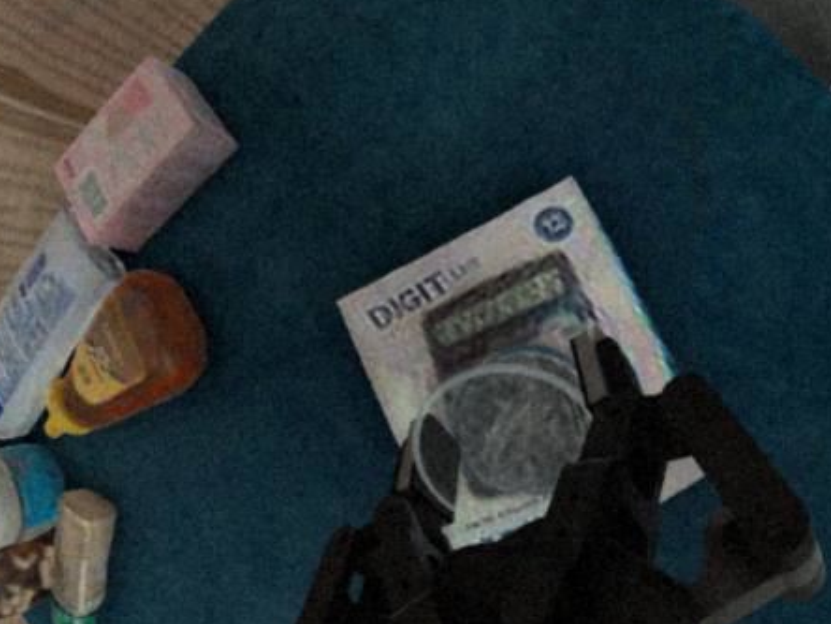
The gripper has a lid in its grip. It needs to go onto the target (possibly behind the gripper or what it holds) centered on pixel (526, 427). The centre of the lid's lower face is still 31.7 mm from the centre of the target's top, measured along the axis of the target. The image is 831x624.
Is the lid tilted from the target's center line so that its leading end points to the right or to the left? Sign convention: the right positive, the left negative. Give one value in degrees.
3
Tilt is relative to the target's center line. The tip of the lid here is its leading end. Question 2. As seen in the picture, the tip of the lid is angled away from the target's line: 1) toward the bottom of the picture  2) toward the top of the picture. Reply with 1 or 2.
2
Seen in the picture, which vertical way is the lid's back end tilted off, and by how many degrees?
Down, 17°
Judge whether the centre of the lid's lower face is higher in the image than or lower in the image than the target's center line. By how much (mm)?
higher, 1.0 mm
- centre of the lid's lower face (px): x=510, y=443
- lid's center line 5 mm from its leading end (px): x=508, y=451
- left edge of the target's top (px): x=447, y=425
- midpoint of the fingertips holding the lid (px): x=511, y=399
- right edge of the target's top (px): x=605, y=426
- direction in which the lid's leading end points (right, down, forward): [0.21, -0.20, 0.96]
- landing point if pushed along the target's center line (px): x=515, y=424
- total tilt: 18°
